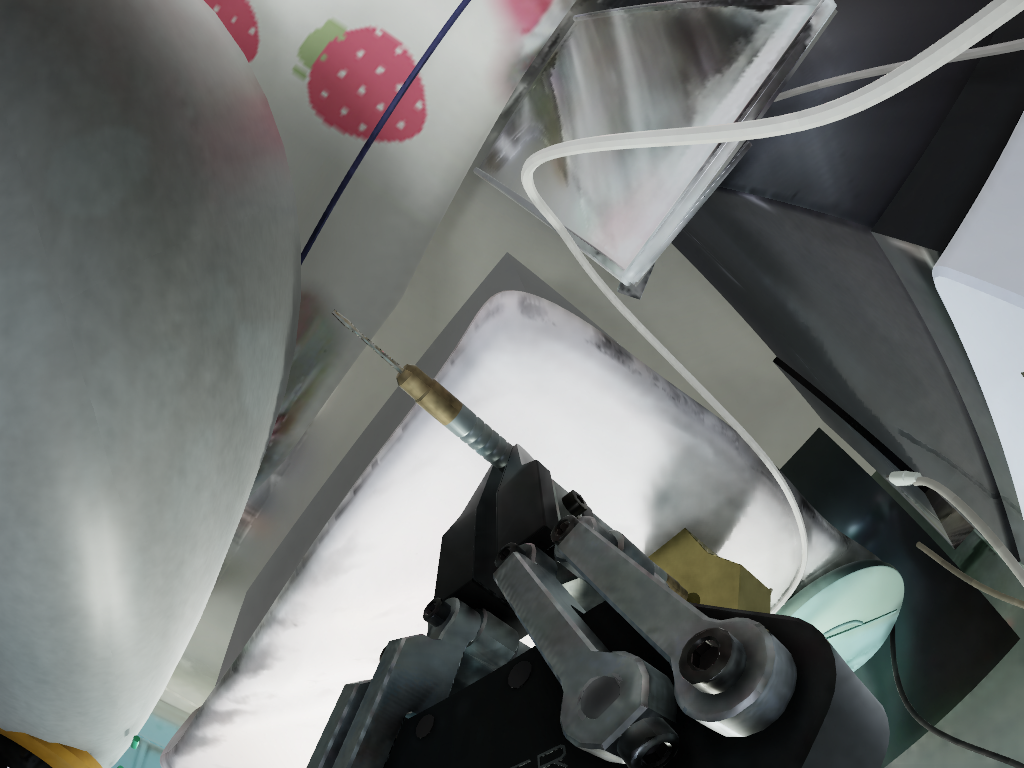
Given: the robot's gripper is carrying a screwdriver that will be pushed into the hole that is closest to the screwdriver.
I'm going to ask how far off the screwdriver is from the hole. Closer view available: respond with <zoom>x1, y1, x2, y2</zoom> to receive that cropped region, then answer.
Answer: <zoom>630, 560, 730, 660</zoom>
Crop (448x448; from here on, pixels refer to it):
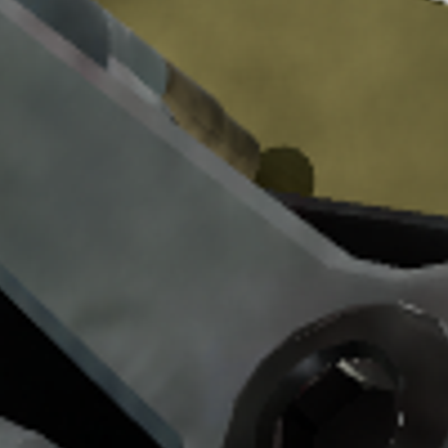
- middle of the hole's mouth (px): (270, 193)
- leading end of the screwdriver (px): (232, 171)
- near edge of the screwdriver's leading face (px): (257, 188)
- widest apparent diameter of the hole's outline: 103 px
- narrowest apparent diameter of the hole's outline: 77 px
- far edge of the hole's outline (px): (238, 171)
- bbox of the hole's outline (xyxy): [226, 146, 314, 240]
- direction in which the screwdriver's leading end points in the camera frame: [0.69, 0.63, 0.36]
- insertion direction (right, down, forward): [0.71, 0.60, 0.37]
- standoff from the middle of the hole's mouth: 10.5 mm
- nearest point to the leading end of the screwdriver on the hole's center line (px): (211, 152)
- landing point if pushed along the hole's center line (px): (290, 210)
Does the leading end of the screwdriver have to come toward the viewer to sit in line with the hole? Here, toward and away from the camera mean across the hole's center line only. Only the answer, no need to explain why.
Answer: no
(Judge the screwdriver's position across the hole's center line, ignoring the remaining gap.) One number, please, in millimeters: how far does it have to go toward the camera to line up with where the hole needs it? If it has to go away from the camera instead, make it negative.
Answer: -3.3 mm
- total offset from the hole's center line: 3.3 mm
